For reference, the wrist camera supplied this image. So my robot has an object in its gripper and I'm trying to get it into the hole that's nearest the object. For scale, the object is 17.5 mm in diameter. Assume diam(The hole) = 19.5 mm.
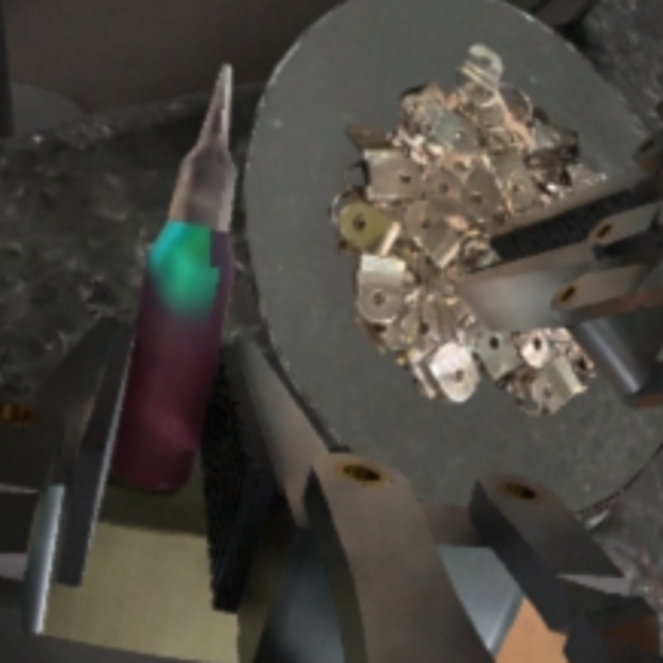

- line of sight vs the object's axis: 72°
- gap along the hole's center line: 4.7 mm

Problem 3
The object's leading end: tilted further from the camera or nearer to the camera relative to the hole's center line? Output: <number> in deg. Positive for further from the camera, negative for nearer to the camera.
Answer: 5
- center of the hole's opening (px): (137, 482)
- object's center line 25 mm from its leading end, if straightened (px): (172, 355)
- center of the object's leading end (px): (149, 475)
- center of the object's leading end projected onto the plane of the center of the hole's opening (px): (145, 496)

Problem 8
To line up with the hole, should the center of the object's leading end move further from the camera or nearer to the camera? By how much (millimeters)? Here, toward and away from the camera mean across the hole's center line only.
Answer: Can't tell exactly from this view: probably between 9.0 mm further and 22.0 mm further. A closer look or another angle would help.
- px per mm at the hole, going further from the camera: 1.1
